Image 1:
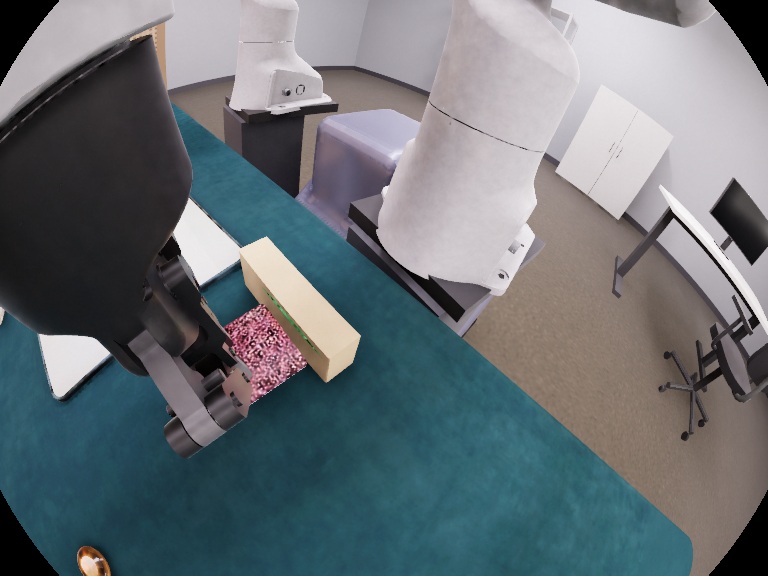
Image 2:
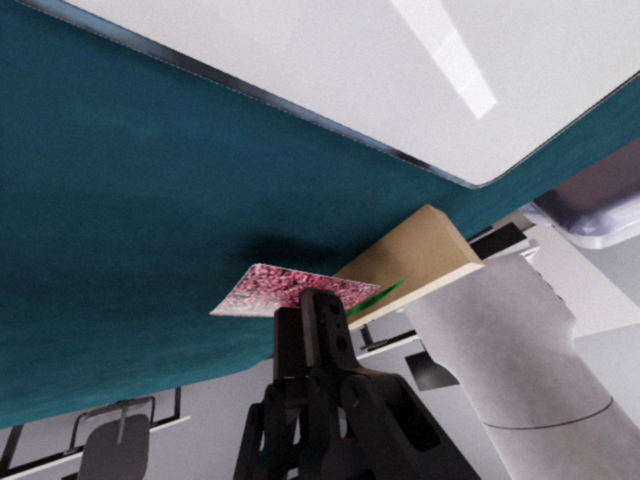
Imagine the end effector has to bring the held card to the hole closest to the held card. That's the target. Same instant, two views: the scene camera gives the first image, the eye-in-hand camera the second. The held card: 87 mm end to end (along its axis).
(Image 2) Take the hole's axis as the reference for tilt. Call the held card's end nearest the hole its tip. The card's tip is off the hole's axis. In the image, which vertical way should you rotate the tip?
Up

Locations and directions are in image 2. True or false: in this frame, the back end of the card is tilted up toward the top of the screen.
True

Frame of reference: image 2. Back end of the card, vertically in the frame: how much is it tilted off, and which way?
6°, up

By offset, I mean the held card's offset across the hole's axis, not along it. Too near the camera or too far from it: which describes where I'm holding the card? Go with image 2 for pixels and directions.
Too far from it.

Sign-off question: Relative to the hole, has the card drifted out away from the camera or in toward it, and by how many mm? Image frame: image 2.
Out away from the camera, 4.9 mm

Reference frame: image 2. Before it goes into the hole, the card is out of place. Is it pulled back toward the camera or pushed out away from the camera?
Pushed out
